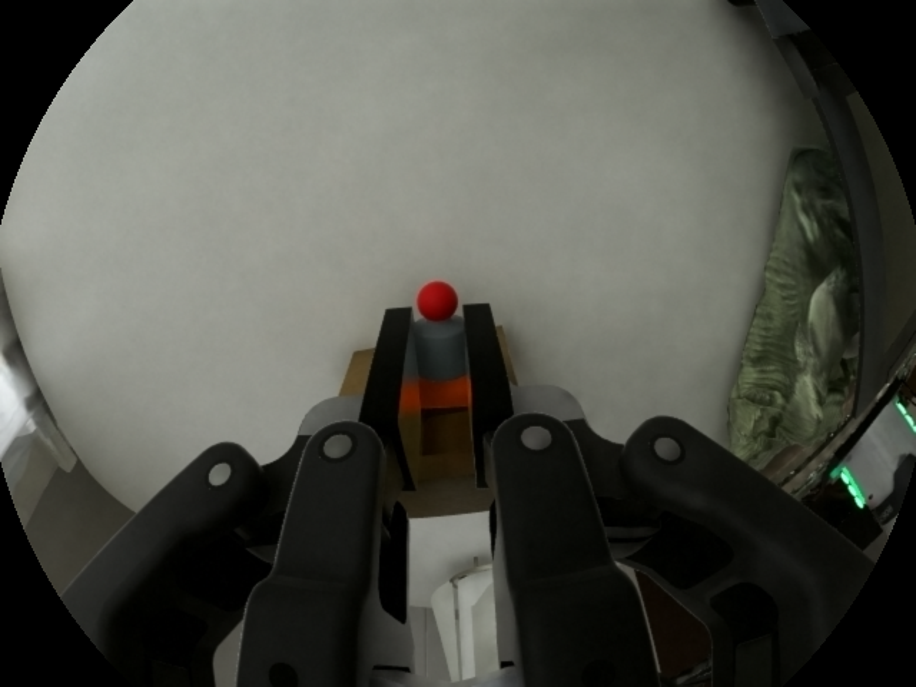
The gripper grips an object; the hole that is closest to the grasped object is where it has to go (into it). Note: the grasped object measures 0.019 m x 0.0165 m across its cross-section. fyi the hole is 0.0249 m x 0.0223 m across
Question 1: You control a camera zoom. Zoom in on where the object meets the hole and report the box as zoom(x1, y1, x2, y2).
zoom(330, 260, 580, 510)
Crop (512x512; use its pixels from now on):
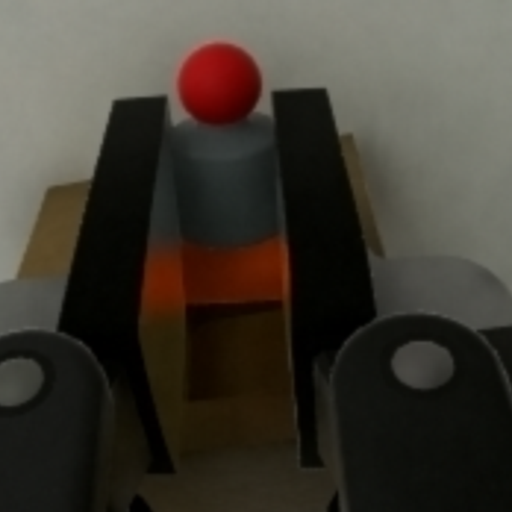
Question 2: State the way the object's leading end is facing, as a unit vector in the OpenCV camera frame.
[0.06, 0.88, 0.47]
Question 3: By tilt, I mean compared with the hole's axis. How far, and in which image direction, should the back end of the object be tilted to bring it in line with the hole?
8° to the left
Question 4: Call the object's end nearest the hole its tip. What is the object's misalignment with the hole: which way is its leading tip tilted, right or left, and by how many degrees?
Left, 8 degrees
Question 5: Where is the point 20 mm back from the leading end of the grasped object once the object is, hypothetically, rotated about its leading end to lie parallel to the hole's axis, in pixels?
[200, 142]
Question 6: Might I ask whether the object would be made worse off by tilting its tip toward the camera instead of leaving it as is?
Yes
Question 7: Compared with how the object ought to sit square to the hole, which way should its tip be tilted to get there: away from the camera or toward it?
Away from the camera
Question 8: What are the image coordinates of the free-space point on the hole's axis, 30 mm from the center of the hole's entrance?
[190, 130]
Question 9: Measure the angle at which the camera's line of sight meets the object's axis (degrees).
54
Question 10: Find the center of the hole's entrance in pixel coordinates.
[246, 320]
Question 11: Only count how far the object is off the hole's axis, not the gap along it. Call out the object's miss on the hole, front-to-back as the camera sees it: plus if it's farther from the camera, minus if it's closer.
+5 mm
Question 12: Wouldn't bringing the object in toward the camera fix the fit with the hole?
Yes
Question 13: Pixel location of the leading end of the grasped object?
[235, 266]
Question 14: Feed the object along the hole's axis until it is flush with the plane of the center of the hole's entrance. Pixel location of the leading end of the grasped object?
[243, 293]
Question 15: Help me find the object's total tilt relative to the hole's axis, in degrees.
10
